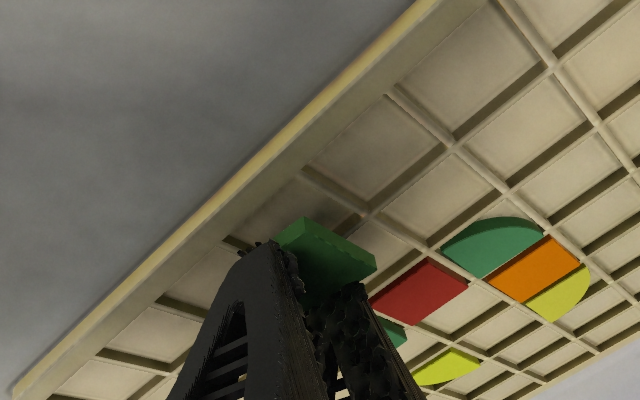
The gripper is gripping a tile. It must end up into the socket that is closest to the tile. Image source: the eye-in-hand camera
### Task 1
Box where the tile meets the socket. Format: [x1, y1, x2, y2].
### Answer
[180, 120, 420, 360]
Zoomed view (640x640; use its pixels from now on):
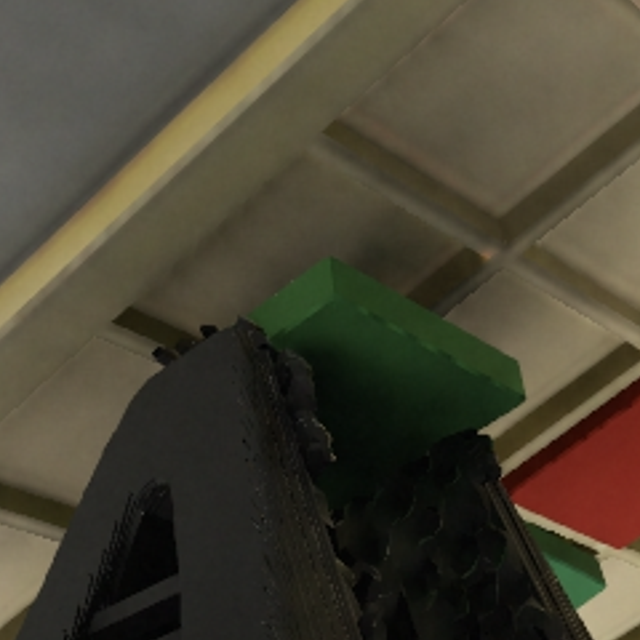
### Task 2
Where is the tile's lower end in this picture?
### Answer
(331, 376)
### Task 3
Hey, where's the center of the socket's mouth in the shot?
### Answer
(304, 289)
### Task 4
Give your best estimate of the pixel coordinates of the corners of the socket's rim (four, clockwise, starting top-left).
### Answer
(109, 322), (302, 145), (489, 259), (305, 409)
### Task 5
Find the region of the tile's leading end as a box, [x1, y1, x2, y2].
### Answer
[138, 251, 521, 479]
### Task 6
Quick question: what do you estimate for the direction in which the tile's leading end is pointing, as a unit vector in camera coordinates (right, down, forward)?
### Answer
[-0.11, -0.74, 0.67]
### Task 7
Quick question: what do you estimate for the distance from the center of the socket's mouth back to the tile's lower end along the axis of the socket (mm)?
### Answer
11.5
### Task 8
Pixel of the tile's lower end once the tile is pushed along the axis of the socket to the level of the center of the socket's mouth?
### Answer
(306, 289)
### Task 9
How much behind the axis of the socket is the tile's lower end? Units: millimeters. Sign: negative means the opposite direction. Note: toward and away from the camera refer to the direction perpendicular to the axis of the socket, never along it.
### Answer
0.0
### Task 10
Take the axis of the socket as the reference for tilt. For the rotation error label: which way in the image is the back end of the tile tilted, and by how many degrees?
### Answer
Left, 8°
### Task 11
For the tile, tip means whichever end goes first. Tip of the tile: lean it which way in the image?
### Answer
Left
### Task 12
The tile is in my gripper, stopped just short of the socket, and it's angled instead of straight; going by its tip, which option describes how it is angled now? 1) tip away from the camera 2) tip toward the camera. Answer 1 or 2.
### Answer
2
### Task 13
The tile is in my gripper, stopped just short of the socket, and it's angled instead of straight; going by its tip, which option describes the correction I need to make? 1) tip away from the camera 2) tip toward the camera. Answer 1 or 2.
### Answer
1
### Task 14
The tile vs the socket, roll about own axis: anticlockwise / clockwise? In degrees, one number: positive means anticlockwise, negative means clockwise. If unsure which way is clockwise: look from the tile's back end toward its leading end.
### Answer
+1
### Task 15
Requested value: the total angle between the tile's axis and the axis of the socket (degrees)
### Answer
8
